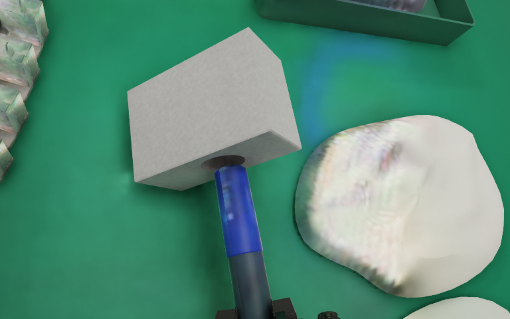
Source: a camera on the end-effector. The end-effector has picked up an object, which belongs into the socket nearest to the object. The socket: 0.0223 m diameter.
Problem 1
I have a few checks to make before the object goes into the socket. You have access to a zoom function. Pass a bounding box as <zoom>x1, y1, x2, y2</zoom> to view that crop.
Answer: <zoom>140, 110, 330, 300</zoom>
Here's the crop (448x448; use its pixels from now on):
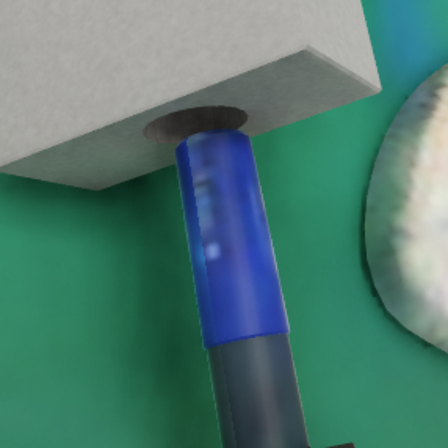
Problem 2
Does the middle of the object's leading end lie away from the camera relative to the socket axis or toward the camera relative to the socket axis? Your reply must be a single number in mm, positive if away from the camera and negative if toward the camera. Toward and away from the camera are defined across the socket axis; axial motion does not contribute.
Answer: 3.3
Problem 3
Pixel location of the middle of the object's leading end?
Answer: [211, 140]
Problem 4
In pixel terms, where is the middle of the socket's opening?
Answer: [195, 125]
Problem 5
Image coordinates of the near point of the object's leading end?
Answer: [210, 128]
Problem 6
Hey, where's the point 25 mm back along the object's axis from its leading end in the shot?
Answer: [231, 255]
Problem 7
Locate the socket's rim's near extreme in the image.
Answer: [192, 107]
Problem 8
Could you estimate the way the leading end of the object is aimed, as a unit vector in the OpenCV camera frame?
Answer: [-0.19, -0.93, 0.32]
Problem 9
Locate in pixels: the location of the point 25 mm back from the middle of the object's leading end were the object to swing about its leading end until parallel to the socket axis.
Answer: [231, 255]
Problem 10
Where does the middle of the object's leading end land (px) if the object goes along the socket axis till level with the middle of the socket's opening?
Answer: [209, 128]
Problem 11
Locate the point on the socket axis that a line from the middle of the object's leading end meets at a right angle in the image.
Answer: [197, 138]
